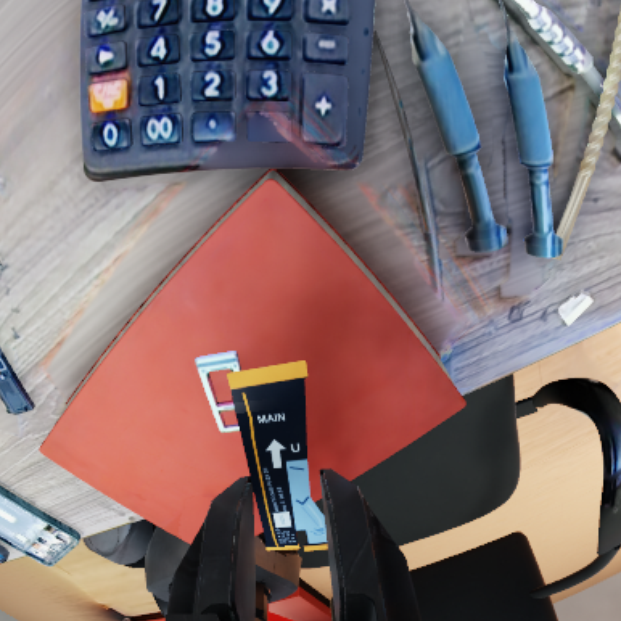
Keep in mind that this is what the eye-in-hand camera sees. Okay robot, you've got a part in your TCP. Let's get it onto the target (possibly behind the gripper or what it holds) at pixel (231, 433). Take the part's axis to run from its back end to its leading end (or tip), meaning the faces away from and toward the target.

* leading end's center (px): (281, 484)
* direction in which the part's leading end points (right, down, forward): [0.00, -0.69, 0.73]
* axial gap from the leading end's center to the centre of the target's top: 41 mm
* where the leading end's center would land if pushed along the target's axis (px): (281, 403)

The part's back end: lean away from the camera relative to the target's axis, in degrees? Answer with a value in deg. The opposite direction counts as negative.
5

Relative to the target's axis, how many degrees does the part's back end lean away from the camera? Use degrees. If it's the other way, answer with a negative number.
5

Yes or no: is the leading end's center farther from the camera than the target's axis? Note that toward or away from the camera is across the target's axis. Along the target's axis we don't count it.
no

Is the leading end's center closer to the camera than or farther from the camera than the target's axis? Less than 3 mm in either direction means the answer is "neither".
closer

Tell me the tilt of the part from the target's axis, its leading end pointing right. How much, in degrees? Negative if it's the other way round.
-1
